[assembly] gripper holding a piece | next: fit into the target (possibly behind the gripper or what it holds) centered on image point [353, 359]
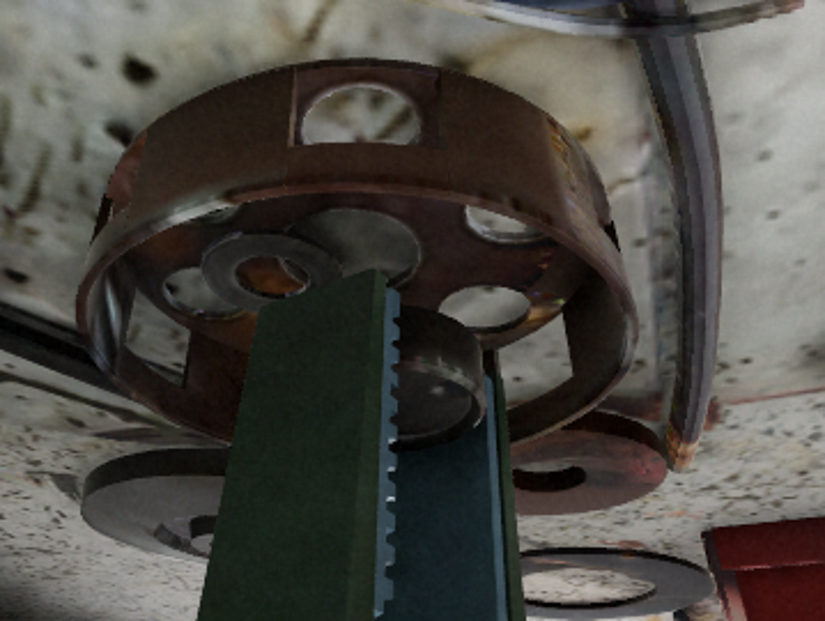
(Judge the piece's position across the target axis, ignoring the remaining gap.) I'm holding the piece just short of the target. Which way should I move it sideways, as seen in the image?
Left.
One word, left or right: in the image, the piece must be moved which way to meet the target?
left
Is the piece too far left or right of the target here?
right
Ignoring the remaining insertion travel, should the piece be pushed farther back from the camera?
Yes.
